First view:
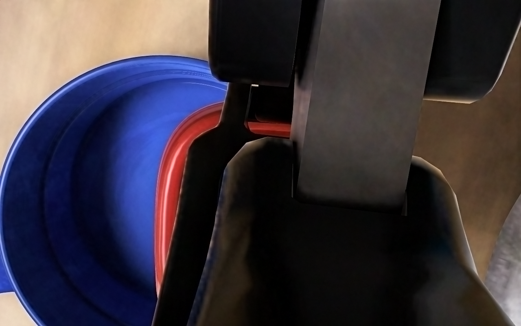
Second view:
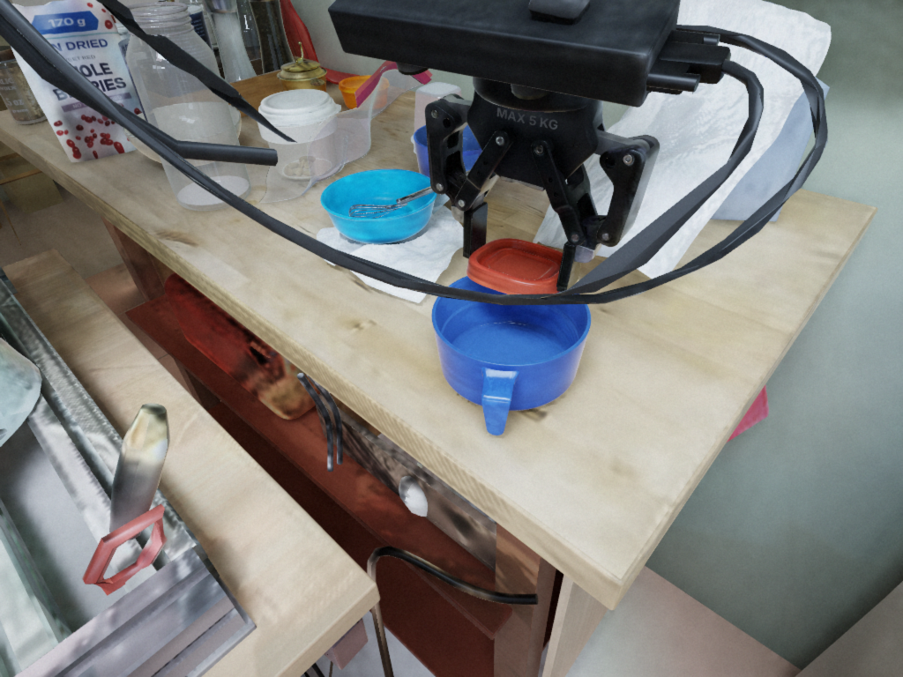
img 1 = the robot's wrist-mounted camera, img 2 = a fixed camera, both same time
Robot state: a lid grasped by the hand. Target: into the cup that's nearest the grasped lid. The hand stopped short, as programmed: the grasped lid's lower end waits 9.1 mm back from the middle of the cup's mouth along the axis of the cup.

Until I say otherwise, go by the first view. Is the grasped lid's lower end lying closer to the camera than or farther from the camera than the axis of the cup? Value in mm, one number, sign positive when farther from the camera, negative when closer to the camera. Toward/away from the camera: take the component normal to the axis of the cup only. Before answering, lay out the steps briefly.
The first view: leading end at (269, 222), cup at (166, 230)
The second view: leading end at (520, 274), cup at (510, 311)
Let g be the gap along the axis, d the offset away from the first view's camera, and s the offset to the right in the first view
s ≈ 29.1 mm
In the first view it looks -16.5 mm out along the axis: 0.35 g + 0.91 d - 0.22 s = -16.5
In the second view it looks 26.7 mm out along the axis: 0.8 g - 0.36 d + 0.48 s = 26.7
Solving: g = 9.3 mm, d = -14.7 mm
Answer: -14.7

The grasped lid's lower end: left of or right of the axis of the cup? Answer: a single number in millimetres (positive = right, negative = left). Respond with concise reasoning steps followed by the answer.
Leading end at (269, 222), cup at (166, 230)
Gap along the axis ≈ 9.1 mm
Pushed straight in, it lands at (269, 213)
Its miss has a component of 94.0 px right
Scale that way ≈ 3.23 px/mm
Offset = 94.0 / 3.23 = 29.1 mm
Answer: 29.1

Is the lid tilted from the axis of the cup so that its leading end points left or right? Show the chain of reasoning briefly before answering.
Leading end at (269, 222)
10 mm back along its center line: (275, 234)
If it were straight, that would be at (269, 233)
The difference has a component of 5.4 px right
At about 3.62 px/mm, that's 5.4 / 3.62 = 1.5 mm
Its back end leans asin(1.5 / 10) = 9° that way, so its leading end points left
Answer: left
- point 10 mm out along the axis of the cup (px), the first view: (160, 241)
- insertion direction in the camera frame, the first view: [0.01, -0.19, 0.98]
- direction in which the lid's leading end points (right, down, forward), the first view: [-0.13, -0.23, 0.96]
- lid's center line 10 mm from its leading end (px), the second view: (522, 261)
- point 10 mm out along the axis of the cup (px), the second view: (510, 299)
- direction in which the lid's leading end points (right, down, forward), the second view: [-0.07, 0.83, 0.56]
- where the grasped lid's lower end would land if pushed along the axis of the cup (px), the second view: (519, 285)

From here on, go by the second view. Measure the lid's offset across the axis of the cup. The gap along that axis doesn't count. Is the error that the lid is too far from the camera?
Yes

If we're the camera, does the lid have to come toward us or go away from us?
toward us

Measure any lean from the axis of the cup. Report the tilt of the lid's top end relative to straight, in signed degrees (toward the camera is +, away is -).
-7°

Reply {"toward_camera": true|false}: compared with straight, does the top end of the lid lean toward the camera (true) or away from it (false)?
{"toward_camera": false}

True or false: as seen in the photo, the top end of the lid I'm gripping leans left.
False

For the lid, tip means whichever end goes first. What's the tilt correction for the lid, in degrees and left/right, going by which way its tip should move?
5° right
